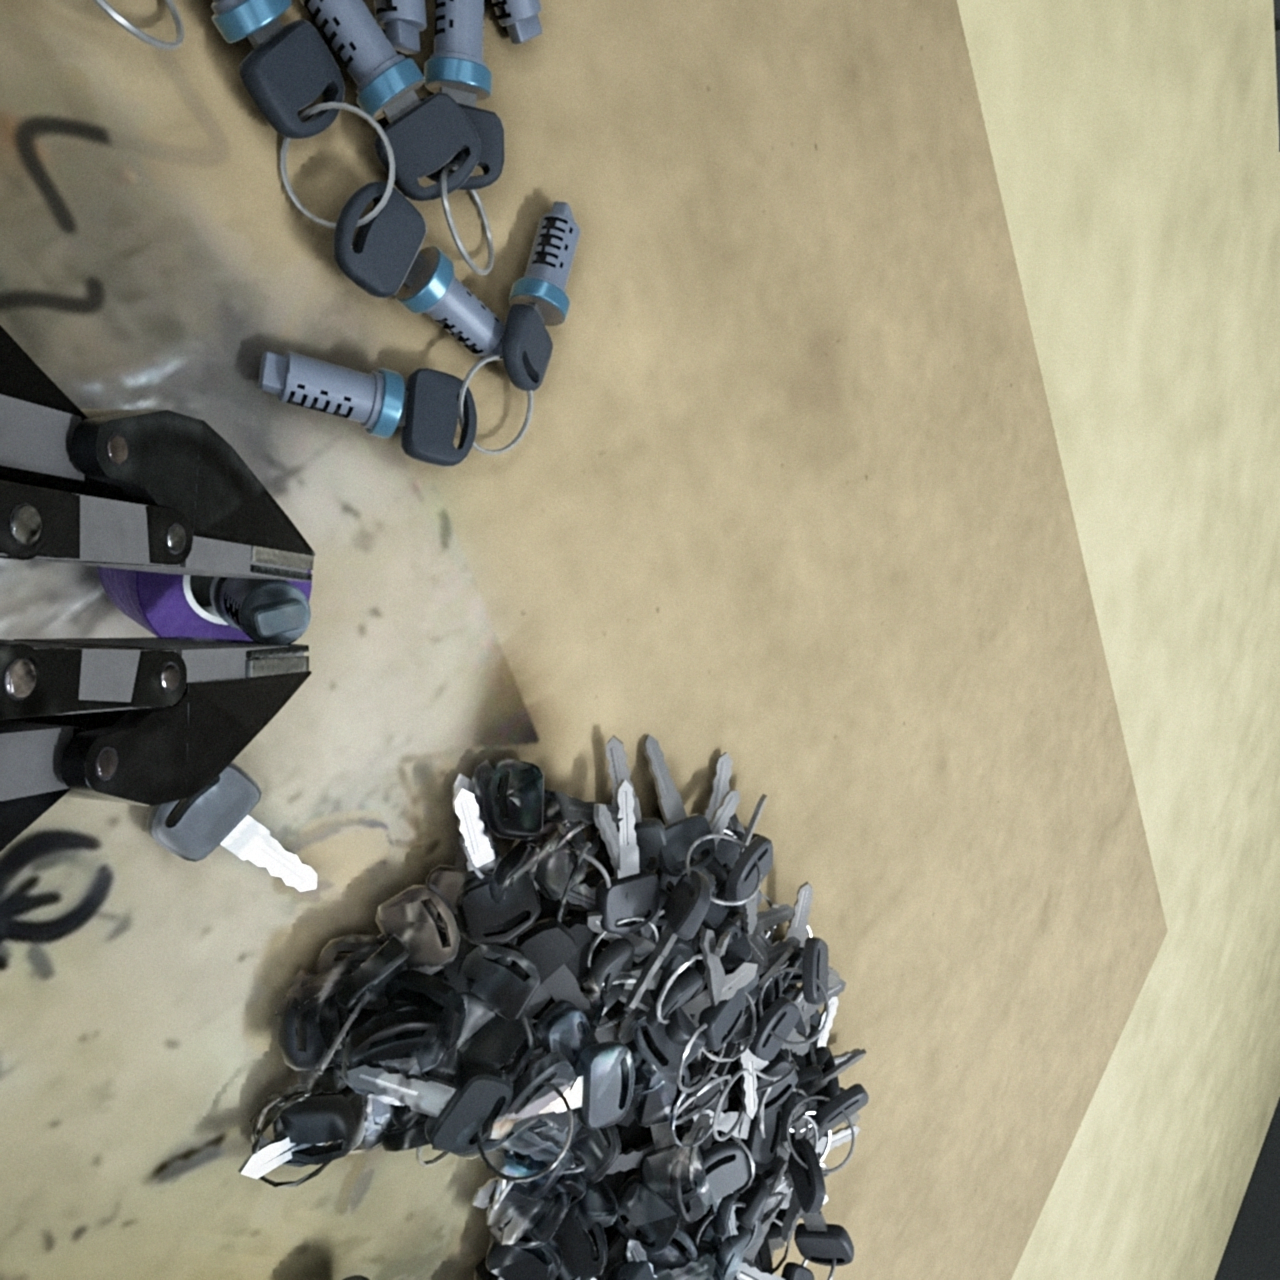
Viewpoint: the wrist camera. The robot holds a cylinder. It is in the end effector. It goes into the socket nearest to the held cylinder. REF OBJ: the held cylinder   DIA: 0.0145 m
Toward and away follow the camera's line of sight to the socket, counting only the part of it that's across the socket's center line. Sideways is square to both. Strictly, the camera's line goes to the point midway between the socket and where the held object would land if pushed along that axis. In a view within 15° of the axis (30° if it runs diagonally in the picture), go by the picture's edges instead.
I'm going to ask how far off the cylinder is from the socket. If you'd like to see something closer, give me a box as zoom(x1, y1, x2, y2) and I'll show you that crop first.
zoom(150, 500, 360, 710)
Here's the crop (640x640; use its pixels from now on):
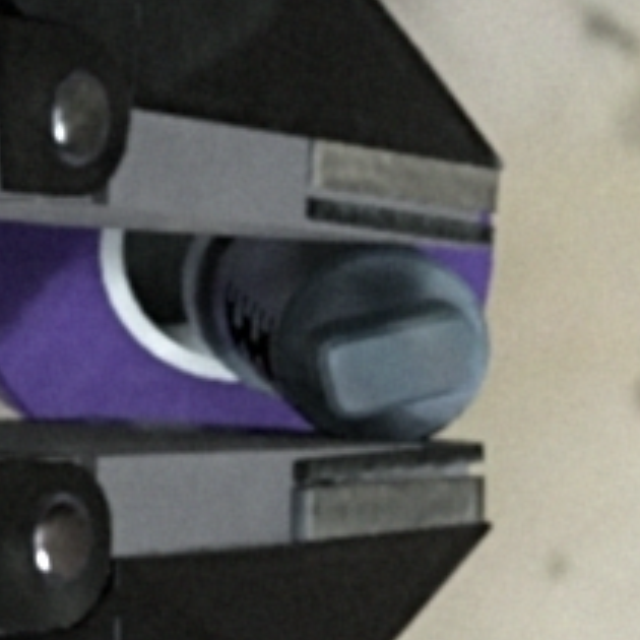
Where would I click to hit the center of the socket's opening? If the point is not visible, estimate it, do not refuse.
(244, 251)
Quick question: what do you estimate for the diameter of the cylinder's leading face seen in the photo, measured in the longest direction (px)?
230 px
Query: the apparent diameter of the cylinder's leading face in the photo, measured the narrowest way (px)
209 px
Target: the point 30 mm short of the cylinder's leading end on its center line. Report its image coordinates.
(400, 362)
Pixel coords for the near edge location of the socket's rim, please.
(130, 206)
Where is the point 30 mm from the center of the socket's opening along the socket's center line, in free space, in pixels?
(394, 309)
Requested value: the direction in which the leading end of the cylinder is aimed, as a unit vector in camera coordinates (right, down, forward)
[-0.57, -0.20, 0.80]
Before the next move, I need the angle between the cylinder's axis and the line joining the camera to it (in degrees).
14°
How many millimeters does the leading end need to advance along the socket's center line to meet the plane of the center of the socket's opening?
3 mm
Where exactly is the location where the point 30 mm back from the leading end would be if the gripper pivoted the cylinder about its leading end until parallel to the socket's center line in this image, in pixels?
(456, 347)
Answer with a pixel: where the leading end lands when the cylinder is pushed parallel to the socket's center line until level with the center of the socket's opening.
(286, 278)
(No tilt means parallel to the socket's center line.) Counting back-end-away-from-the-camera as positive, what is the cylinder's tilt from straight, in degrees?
-5 degrees
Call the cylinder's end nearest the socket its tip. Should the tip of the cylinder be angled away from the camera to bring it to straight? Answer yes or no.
no
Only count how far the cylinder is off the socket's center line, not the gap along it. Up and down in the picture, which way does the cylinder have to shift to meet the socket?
Up
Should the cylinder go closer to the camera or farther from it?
Closer
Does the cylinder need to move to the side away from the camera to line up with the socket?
No
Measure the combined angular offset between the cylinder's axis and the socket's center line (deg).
6°
